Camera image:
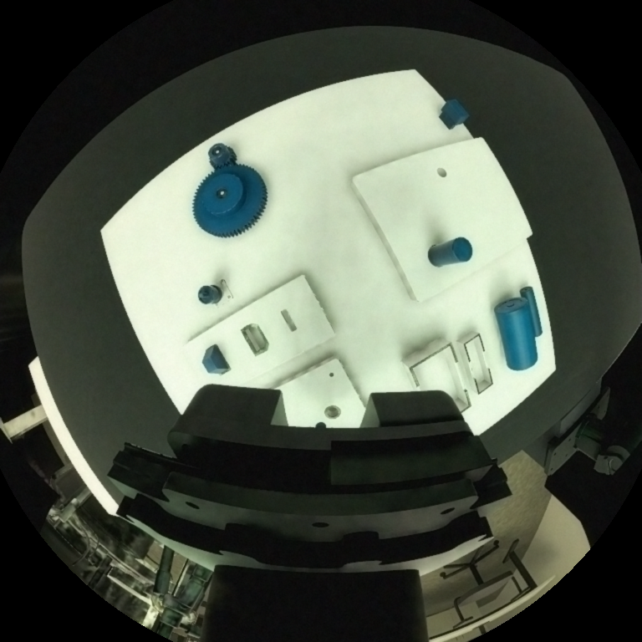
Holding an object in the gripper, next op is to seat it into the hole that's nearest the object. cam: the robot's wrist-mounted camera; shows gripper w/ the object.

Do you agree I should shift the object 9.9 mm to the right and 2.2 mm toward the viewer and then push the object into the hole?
Not yet. Tilt the object's rear end 8° away from the viewer, pivoting on its leading end. Then make that move, and slide it straight in.
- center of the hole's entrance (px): [332, 412]
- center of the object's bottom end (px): [320, 426]
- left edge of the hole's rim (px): [327, 412]
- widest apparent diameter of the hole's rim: 11 px
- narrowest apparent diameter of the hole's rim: 9 px
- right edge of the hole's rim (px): [338, 411]
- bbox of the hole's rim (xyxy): [327, 407, 338, 417]
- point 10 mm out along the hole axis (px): [333, 418]
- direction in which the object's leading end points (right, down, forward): [0.00, 0.02, 1.00]
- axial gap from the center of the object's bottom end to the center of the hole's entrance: 17.4 mm
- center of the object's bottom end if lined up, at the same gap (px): [334, 423]
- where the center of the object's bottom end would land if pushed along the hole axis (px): [320, 415]
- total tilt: 8°
